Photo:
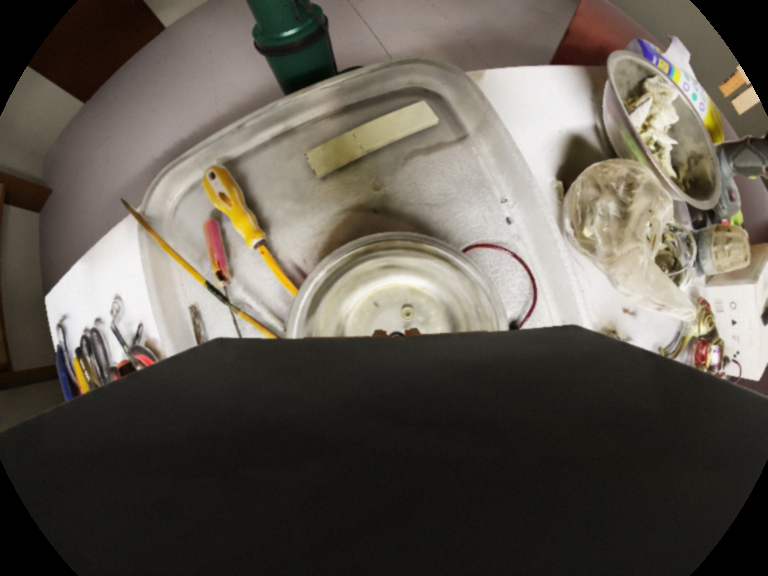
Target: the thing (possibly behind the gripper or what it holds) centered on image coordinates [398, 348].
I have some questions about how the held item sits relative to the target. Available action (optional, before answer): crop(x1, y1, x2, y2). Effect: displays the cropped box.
crop(270, 126, 720, 576)
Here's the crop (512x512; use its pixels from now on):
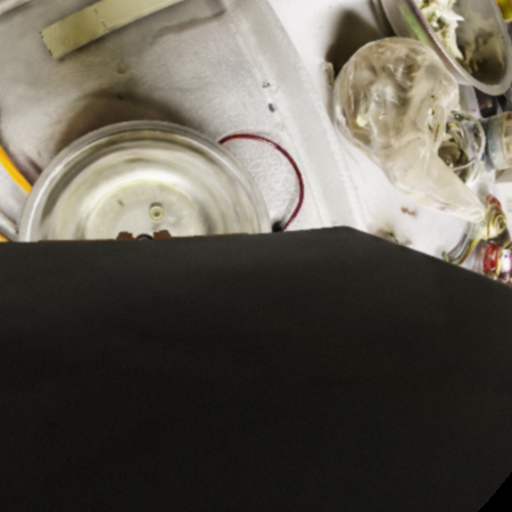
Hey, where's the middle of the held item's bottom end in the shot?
[144, 242]
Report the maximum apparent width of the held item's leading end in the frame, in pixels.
21 px
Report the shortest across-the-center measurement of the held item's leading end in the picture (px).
20 px
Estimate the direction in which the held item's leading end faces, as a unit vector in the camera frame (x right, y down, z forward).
[0.03, -0.09, 1.00]
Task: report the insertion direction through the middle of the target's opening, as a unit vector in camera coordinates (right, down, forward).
[0.02, 0.04, 1.00]
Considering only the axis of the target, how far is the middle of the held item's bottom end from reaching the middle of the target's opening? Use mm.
Unclear from nearly end-on: roughly 3 to 21 mm. A side view would help.
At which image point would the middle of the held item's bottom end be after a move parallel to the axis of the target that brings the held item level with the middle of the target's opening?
[143, 240]
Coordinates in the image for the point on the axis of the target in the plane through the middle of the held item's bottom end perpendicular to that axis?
[147, 255]
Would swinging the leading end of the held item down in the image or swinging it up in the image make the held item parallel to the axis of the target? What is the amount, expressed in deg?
Can't tell exactly from this view: somewhere between 60° up and 20° down. A closer look or another angle would help.
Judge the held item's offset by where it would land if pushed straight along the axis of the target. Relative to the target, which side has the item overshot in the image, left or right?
Left
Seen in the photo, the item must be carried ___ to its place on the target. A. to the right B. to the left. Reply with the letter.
A
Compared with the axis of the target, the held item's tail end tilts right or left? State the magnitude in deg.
Hard to tell from this view: probably between 63° left and 17° right. A closer look or another angle would help.
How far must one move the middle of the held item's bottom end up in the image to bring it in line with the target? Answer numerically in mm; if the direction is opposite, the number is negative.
-7
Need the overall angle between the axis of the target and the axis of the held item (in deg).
8°
